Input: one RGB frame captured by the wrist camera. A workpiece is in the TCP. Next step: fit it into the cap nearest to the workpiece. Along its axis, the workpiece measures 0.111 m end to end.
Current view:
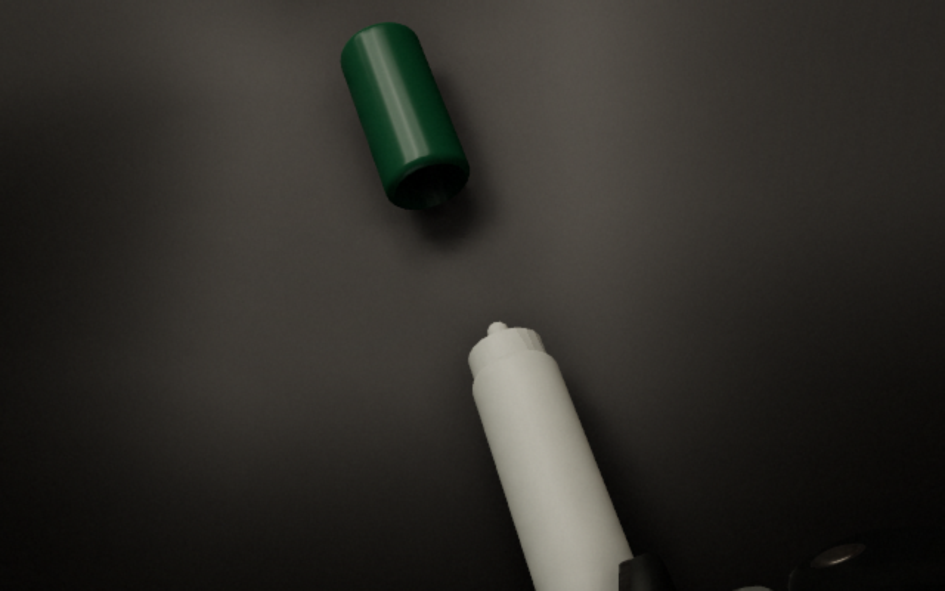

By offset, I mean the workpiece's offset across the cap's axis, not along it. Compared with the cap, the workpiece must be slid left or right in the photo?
Left
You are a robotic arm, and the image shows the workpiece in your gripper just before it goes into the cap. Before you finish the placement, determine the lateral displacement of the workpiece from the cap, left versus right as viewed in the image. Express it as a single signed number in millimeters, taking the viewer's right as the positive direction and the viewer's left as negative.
+2.4 mm
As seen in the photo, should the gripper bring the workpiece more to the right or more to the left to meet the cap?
It should bring it more to the left.
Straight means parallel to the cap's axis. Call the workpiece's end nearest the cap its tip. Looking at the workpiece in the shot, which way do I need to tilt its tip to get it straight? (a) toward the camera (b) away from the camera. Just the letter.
a
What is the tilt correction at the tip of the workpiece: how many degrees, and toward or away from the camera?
12° toward the camera
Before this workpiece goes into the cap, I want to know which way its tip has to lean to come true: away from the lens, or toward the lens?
Toward the lens
